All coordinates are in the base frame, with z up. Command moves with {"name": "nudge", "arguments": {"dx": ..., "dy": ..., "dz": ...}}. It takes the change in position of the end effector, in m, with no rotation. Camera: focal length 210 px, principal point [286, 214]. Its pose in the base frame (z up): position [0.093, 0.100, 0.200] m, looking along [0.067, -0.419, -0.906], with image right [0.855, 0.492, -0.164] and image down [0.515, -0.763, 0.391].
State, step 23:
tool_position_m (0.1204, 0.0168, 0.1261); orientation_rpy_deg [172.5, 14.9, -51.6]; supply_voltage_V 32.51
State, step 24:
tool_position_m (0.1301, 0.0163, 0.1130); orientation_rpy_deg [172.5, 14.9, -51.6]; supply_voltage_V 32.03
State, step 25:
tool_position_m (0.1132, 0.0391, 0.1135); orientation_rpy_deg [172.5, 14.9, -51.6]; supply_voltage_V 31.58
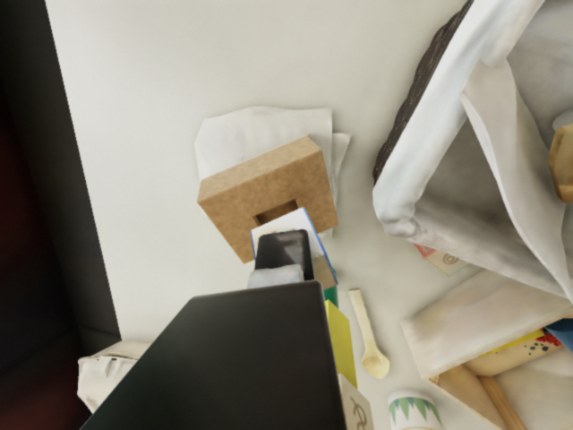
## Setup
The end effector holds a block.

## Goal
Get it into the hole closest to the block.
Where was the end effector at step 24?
(0.1301, 0.0163, 0.1130)
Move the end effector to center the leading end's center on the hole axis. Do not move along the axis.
{"name": "nudge", "arguments": {"dx": 0.0097, "dy": -0.0117, "dz": -0.0047}}
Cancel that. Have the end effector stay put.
{"name": "nudge", "arguments": {"dx": 0.0000, "dy": 0.0000, "dz": 0.0000}}
